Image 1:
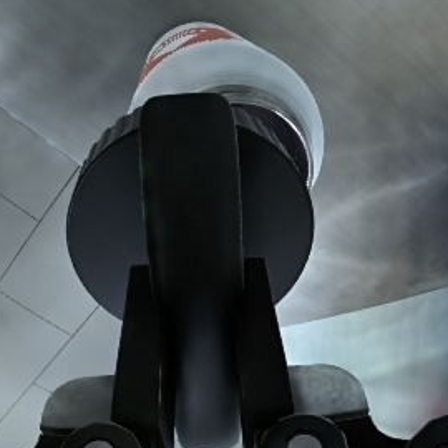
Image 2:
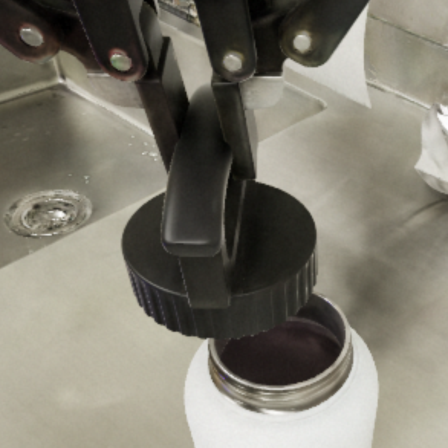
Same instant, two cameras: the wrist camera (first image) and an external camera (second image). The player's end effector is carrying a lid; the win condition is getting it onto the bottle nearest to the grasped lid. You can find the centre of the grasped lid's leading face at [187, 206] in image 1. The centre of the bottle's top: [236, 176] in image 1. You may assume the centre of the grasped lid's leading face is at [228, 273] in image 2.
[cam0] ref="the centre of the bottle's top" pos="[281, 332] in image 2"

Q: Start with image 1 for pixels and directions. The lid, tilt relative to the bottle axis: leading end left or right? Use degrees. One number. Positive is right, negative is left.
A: 0.3
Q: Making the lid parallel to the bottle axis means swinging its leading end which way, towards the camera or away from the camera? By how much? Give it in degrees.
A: Away, 0.4 degrees
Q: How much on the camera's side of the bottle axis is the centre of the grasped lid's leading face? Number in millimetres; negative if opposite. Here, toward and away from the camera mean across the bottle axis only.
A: 7
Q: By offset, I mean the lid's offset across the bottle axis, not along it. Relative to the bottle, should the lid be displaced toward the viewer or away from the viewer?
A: Away from the viewer
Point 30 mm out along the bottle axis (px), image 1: [249, 210]
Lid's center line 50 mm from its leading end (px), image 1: [196, 304]
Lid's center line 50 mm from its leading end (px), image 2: [211, 162]
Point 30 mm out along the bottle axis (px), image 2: [278, 282]
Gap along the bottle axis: 31 mm
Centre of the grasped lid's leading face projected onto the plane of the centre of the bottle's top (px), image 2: [236, 325]
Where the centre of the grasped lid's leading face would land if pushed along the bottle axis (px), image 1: [184, 170]
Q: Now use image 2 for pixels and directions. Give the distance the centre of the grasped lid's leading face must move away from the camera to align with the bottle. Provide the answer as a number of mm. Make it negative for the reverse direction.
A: -6
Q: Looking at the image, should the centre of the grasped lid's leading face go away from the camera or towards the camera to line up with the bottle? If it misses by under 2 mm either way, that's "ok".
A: Towards
